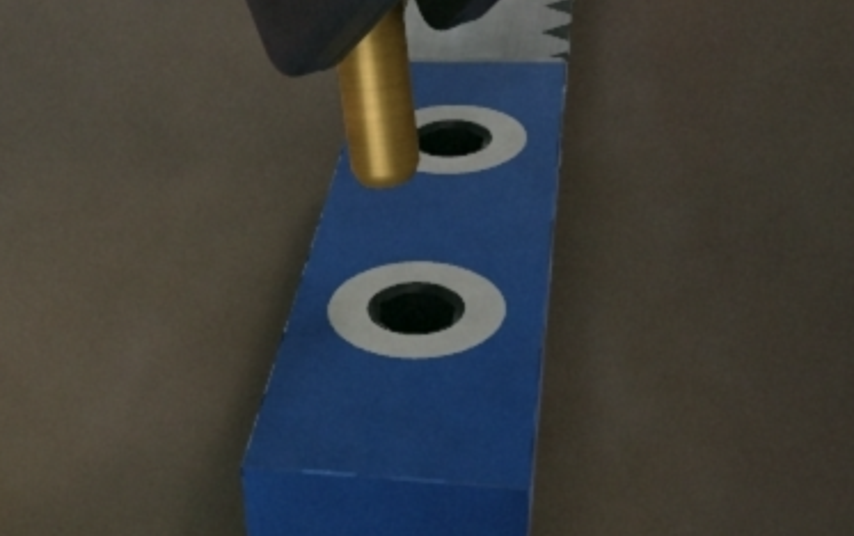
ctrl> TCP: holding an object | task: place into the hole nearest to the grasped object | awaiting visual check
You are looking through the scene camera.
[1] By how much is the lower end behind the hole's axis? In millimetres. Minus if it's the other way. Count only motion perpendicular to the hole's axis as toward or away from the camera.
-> 4
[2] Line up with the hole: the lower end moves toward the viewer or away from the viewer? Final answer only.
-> toward
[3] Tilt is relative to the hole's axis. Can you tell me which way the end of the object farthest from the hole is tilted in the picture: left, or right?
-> Left
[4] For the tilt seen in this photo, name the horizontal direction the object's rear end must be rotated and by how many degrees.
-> Right, 6°
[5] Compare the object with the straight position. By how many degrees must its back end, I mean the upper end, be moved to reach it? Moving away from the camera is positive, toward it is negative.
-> -11°
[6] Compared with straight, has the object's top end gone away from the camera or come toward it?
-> Away
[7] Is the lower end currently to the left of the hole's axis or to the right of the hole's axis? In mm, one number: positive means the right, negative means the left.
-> -3
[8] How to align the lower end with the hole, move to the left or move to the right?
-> right
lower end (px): (387, 180)
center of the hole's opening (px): (415, 307)
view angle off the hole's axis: 57 degrees
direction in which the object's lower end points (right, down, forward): [0.19, 0.89, 0.42]
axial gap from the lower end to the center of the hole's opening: 15 mm
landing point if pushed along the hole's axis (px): (388, 290)
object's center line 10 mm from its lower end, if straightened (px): (386, 101)
